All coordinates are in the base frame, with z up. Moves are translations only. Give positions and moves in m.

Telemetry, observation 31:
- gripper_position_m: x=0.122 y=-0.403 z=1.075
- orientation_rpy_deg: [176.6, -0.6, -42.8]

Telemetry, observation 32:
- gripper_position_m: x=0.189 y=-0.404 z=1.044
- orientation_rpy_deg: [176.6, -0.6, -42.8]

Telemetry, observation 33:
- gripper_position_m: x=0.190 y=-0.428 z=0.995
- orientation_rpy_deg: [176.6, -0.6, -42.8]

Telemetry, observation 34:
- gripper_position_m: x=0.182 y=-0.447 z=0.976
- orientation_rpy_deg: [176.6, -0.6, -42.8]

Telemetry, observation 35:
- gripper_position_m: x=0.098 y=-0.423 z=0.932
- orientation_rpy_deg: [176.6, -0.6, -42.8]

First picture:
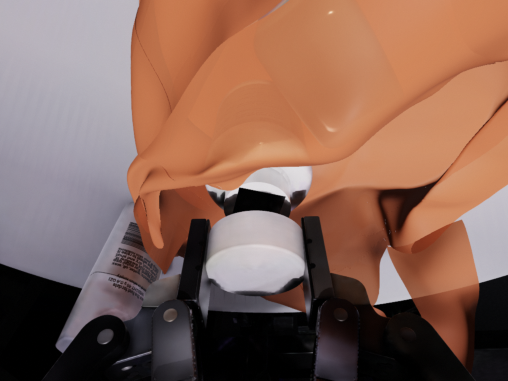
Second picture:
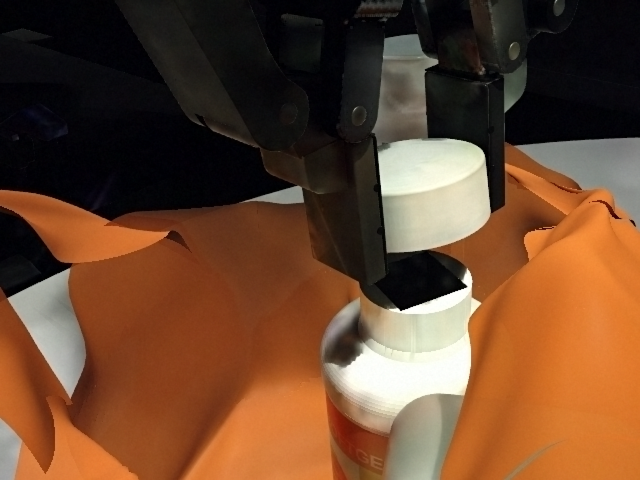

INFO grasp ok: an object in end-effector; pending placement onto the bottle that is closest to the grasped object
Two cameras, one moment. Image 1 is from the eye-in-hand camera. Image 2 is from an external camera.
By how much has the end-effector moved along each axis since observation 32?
x=-0.091 y=-0.019 z=-0.112
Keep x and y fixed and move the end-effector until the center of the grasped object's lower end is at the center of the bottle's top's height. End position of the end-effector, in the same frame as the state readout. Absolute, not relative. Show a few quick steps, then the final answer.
Now at x=0.098 y=-0.423 z=0.932
Move by x=0.000 y=0.000 z=-0.019
x: 0.098 + 0.000 = 0.098
y: -0.423 + 0.000 = -0.423
z: 0.932 - 0.019 = 0.913
Final answer: x=0.098 y=-0.423 z=0.913
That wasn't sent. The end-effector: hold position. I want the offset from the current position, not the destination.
x=0.000 y=0.000 z=0.000
